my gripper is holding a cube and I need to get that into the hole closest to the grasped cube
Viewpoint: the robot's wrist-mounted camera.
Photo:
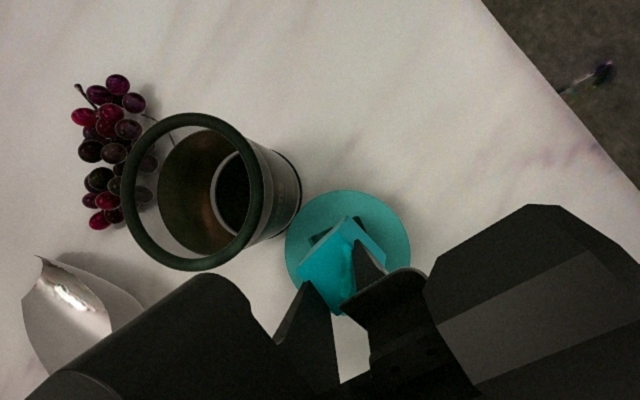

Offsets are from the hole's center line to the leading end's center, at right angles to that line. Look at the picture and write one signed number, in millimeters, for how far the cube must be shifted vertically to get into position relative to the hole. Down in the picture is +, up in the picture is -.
+3.0 mm
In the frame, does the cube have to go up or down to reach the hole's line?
It has to go down in the frame.
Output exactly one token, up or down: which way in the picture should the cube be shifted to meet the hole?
down
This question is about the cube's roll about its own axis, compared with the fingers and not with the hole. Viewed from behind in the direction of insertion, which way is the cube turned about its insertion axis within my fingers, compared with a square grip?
Anticlockwise
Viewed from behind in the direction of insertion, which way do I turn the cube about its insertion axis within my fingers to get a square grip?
Clockwise
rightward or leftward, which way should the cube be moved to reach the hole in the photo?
leftward
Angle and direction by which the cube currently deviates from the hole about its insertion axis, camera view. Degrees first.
18° counterclockwise
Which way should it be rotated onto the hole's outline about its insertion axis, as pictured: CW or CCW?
CW
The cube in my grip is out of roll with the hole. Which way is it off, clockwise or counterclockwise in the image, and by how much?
Counterclockwise, by 18°.
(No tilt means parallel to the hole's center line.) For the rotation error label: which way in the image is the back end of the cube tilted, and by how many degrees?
Left, 7°
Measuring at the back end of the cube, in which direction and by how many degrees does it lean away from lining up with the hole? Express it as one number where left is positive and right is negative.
+7°
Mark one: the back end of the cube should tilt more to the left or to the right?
right
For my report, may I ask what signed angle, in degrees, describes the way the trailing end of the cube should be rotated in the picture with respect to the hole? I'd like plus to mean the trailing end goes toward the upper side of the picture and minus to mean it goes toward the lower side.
+8°
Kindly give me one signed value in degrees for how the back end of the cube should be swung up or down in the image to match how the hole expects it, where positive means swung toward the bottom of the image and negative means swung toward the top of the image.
-8°
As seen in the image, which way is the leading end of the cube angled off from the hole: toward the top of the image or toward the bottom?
top
